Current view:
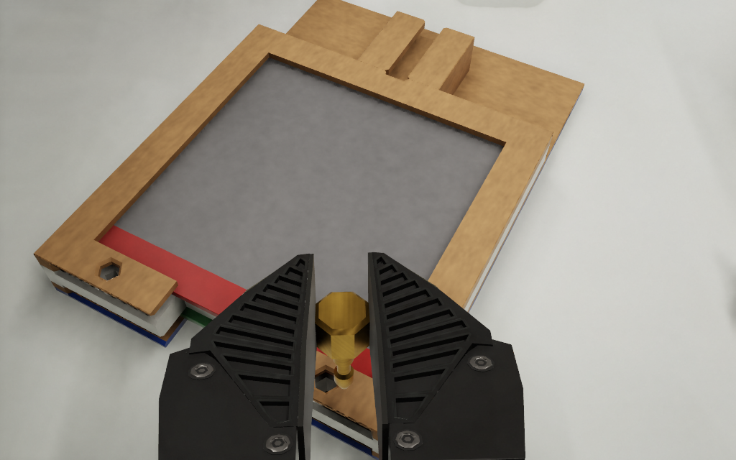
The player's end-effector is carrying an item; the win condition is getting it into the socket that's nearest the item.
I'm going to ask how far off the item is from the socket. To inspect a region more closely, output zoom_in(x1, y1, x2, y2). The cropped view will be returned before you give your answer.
zoom_in(290, 330, 420, 460)
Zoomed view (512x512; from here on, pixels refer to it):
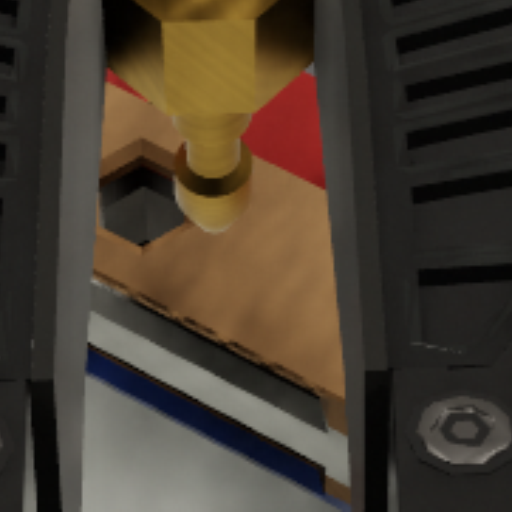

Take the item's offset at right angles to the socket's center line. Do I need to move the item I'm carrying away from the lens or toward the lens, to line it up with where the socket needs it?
I need to move it away from the lens.

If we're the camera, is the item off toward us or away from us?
toward us

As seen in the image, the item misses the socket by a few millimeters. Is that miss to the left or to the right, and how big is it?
To the right, 6 mm

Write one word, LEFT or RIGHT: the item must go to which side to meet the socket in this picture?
LEFT

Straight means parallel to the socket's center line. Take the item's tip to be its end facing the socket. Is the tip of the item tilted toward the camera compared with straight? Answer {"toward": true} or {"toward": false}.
{"toward": true}

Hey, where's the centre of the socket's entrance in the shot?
(141, 195)

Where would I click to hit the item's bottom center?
(214, 220)

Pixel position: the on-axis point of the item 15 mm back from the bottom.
(211, 106)

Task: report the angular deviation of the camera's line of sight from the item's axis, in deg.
33

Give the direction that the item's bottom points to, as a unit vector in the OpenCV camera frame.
[-0.01, 0.71, 0.70]

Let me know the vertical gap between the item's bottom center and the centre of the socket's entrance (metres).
0.008

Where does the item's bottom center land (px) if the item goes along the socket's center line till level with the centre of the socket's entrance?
(216, 263)

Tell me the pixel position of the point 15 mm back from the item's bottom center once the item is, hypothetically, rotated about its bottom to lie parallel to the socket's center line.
(212, 135)

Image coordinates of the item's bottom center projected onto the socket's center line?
(137, 151)
